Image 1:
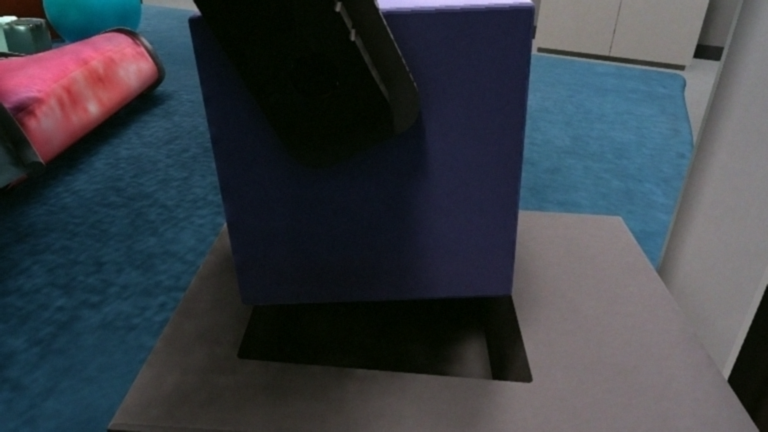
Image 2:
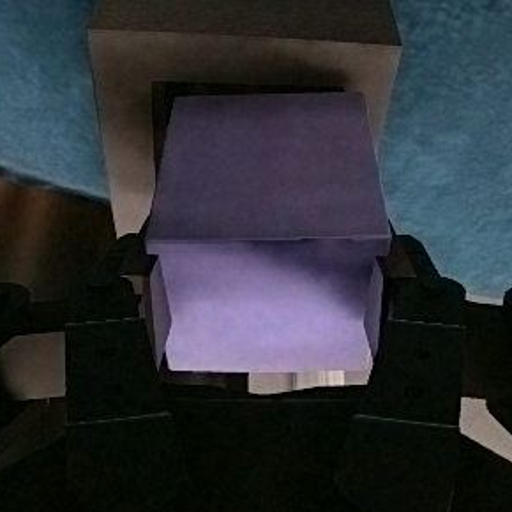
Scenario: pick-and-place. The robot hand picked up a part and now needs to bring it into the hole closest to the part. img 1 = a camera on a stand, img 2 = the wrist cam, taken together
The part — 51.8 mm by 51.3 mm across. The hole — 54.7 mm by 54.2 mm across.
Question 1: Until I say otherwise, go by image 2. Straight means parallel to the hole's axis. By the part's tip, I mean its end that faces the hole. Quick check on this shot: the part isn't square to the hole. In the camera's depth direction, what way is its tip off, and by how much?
Away from the camera, 5°
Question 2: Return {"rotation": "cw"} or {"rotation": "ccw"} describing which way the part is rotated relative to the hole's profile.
{"rotation": "ccw"}
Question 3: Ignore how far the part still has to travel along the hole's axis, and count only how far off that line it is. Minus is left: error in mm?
7.7 mm
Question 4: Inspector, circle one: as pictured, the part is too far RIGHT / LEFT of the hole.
Right
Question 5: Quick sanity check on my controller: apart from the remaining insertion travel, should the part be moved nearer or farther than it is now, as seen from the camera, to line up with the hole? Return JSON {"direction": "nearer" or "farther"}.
{"direction": "farther"}
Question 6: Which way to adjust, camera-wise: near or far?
Far.
